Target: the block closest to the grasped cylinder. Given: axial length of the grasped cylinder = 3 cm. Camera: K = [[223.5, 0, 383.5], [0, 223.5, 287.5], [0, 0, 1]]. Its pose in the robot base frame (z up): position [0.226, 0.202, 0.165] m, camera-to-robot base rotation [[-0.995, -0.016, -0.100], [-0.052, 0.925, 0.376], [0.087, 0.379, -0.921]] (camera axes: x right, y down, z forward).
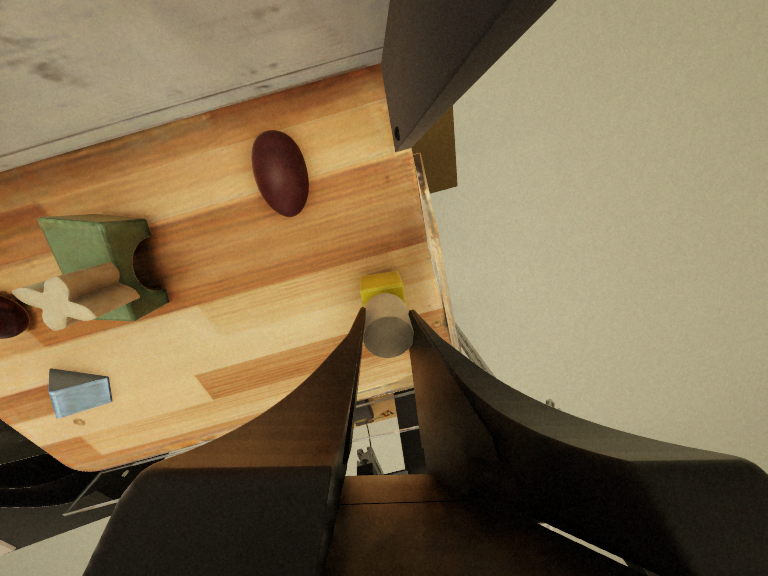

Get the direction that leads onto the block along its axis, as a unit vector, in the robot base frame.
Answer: [0.00, 0.00, -1.00]
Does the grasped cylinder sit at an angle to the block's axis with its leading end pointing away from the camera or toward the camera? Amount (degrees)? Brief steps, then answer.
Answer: If it were straight, the grasped cylinder would be seen about 29° from end-on
It's seen about 29° from end-on
Its rear end leans 29 - 29 = 0°
Answer: 0°
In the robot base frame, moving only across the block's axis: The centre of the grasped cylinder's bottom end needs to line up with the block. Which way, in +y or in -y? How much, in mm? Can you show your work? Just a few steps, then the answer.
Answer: Move right ≈ 0.5 mm, along [-0.97, -0.22, 0.00]
Move away from the camera ≈ -3.1 mm, along [-0.22, 0.97, 0.00]
y: 0.5 × -0.22 + -3.1 × 0.97 = -3.1 mm
Answer: -y, 3.1 mm
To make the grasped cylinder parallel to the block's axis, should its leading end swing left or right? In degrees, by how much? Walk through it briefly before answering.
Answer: Leading end at (385, 312)
20 mm back along its center line: (387, 328)
If it were straight, that would be at (388, 328)
The difference has a component of 0.9 px left
At about 1.68 px/mm, that's 0.9 / 1.68 = 0.5 mm
Its rear end leans asin(0.5 / 20) = 1° that way, so its leading end points right
Answer: Left, 1°
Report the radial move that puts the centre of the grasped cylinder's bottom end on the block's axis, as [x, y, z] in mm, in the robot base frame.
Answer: [0.2, -3.2, 0.0]
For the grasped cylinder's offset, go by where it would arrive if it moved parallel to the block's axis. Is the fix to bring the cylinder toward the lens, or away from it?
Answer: Toward the lens, 3.1 mm.
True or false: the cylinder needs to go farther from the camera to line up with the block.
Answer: False
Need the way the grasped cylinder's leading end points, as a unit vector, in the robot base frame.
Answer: [-0.02, -0.01, -1.00]
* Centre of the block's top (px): (384, 306)
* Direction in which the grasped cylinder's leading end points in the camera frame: [-0.06, -0.39, 0.92]
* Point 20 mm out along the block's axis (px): (387, 321)
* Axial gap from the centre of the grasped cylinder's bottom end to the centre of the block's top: 2.4 mm
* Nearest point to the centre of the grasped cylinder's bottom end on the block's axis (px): (384, 307)
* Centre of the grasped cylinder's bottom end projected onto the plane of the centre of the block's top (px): (384, 310)
